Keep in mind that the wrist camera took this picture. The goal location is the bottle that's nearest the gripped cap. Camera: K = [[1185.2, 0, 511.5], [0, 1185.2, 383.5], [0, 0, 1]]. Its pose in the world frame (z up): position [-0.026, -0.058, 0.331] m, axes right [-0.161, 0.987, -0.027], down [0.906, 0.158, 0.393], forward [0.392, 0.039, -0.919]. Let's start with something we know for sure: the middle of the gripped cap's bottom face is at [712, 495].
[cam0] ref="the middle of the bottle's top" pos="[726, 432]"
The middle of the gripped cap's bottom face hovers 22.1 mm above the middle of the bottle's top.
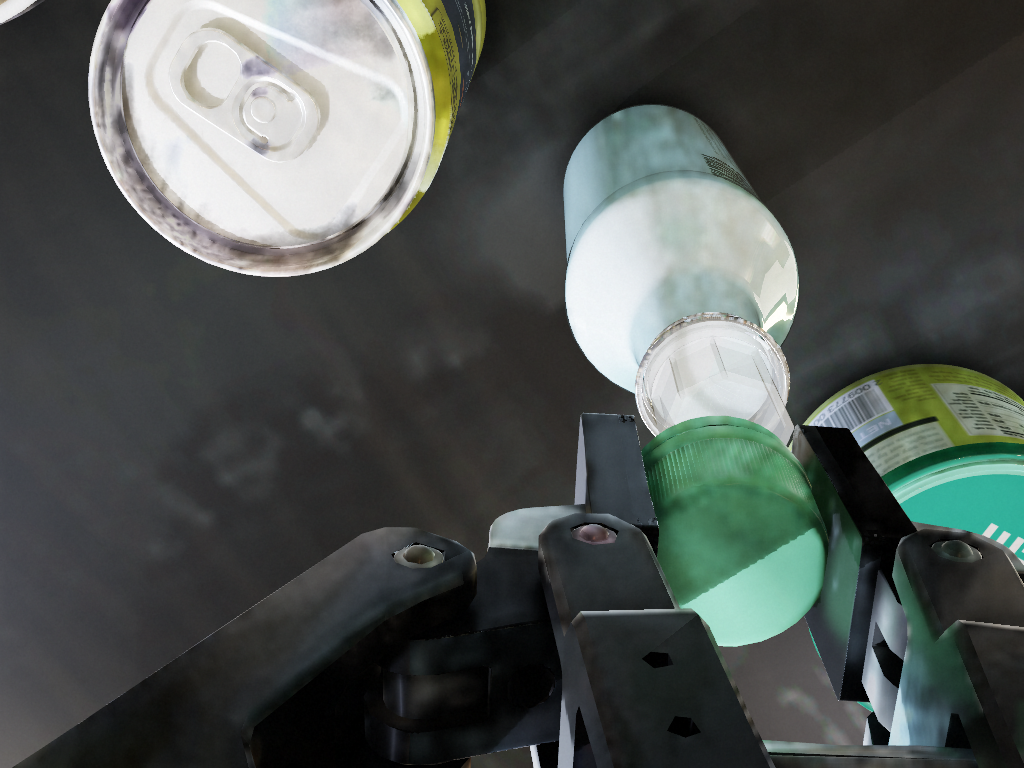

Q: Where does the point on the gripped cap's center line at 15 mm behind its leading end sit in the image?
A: [727, 551]
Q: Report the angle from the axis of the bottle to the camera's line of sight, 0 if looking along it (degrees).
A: 27°
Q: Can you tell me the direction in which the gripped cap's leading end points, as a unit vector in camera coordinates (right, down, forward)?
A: [0.02, -0.40, 0.92]
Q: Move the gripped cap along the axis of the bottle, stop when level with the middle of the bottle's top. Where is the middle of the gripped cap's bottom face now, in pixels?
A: [694, 427]
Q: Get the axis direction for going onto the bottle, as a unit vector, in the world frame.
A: [0.00, 0.00, -1.00]
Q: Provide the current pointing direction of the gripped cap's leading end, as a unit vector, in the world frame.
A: [0.00, 0.00, -1.00]
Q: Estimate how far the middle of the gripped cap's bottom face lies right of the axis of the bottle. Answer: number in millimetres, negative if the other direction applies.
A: -5
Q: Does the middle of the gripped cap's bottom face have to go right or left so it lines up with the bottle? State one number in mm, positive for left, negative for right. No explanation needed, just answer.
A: -5
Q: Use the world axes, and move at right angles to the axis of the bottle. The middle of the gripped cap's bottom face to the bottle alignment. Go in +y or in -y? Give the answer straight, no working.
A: +y
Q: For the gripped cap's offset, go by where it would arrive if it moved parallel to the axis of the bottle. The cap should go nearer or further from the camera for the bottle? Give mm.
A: Further, 2 mm.
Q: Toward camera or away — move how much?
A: 2 mm away from the camera.
